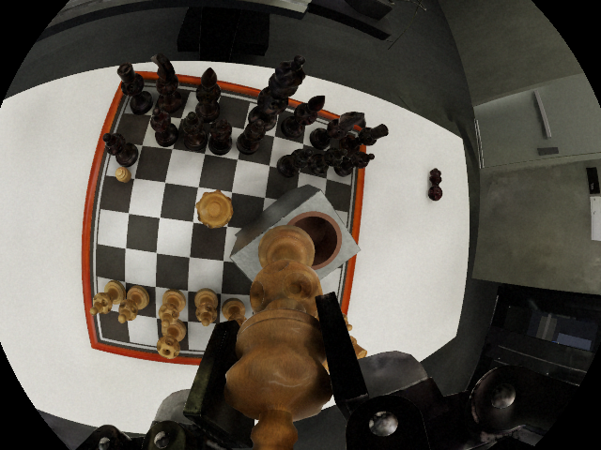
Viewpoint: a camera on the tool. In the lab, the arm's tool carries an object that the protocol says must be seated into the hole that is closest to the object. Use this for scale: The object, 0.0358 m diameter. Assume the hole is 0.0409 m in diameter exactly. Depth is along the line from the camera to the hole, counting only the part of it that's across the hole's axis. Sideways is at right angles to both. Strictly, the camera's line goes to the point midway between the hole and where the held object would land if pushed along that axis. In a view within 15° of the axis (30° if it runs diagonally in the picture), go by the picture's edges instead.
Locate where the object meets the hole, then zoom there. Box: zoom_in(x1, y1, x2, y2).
zoom_in(130, 130, 450, 450)
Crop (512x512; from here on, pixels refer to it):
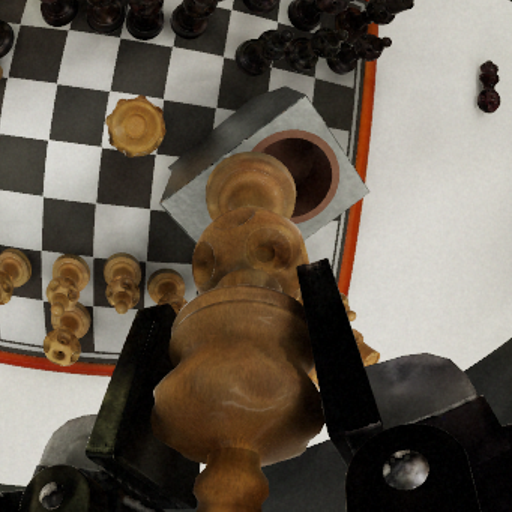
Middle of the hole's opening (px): [291, 179]
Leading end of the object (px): [250, 193]
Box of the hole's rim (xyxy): [249, 137, 331, 217]
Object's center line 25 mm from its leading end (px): [251, 221]
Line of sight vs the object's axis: 22°
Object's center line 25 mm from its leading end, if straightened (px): [257, 220]
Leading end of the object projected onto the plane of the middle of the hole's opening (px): [245, 172]
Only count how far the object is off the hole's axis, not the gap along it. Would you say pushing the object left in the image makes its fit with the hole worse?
Yes
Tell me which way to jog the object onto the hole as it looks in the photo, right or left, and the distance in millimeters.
Right, 18.9 millimeters
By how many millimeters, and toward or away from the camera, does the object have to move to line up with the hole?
12.3 mm away from the camera.
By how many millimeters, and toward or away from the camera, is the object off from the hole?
12.3 mm toward the camera.
